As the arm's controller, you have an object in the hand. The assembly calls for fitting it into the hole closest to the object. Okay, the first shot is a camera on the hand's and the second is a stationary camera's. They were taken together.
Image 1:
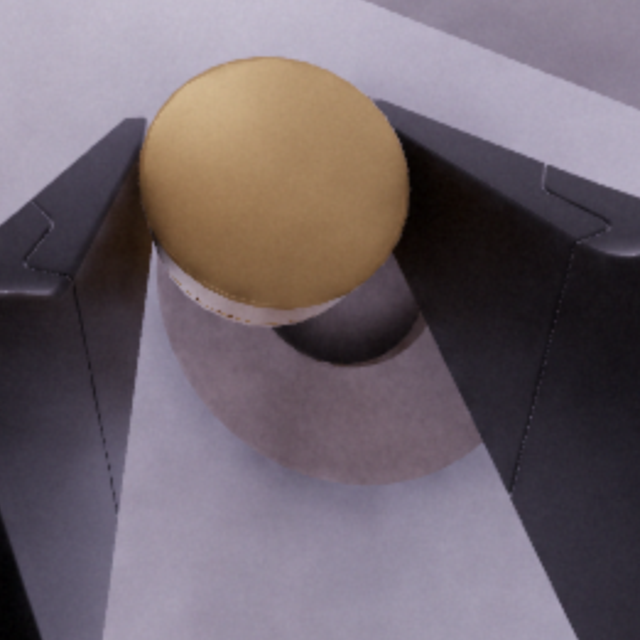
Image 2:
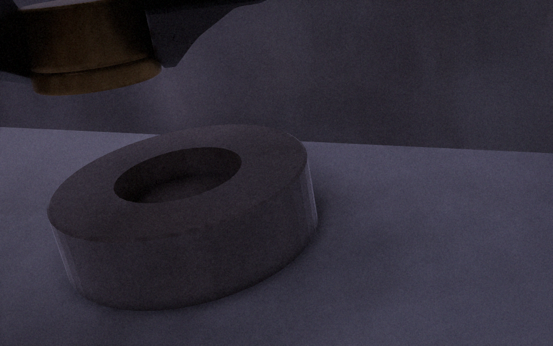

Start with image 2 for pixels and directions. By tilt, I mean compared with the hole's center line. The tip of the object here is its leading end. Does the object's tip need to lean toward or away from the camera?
It needs to lean away from the camera.

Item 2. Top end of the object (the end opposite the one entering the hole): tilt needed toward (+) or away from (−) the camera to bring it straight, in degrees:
4°

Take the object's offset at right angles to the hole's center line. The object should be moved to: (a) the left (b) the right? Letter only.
b

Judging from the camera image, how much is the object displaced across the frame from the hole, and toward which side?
15.6 mm toward the left

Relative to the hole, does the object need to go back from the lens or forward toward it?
Forward toward the lens, 11.3 mm.

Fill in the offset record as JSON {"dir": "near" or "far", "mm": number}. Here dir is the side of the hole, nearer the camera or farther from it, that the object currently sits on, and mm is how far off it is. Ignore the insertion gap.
{"dir": "far", "mm": 11.3}

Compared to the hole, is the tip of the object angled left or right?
Left.

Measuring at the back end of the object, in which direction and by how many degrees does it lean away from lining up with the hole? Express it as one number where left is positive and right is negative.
-4°
